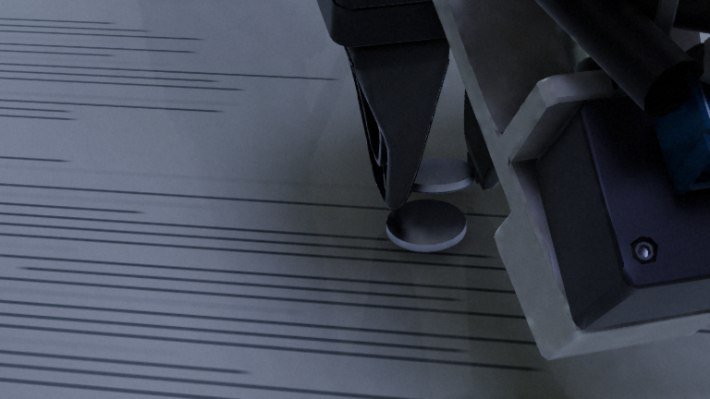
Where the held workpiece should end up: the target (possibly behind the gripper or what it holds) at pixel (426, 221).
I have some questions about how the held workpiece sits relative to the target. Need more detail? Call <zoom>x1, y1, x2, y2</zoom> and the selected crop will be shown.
<zoom>350, 130, 510, 290</zoom>
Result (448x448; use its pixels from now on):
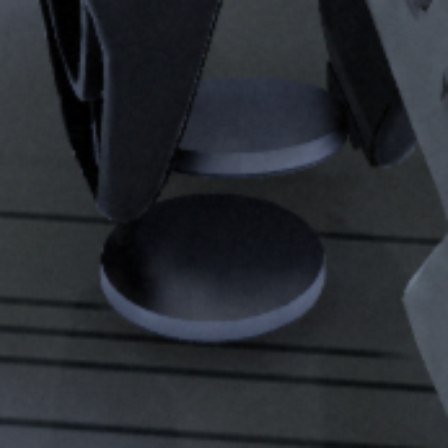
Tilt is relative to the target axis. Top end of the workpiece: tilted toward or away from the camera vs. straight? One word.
away
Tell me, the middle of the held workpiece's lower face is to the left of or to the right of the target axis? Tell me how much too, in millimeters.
right, 2.5 mm
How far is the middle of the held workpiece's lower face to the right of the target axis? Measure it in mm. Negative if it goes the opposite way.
2.5
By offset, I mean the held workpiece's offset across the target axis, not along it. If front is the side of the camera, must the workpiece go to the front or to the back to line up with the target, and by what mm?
To the front, 11.7 mm.
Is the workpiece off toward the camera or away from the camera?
away from the camera
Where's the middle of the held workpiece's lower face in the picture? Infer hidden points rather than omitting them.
(238, 145)
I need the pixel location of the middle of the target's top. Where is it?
(212, 254)
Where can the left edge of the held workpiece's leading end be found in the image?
(129, 148)
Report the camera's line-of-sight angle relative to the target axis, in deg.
54°
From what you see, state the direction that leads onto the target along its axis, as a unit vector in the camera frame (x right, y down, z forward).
[0.04, 0.82, 0.57]
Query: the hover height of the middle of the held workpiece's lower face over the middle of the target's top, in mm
3.7 mm
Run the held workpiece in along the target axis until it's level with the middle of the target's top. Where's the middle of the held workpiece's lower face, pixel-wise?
(238, 179)
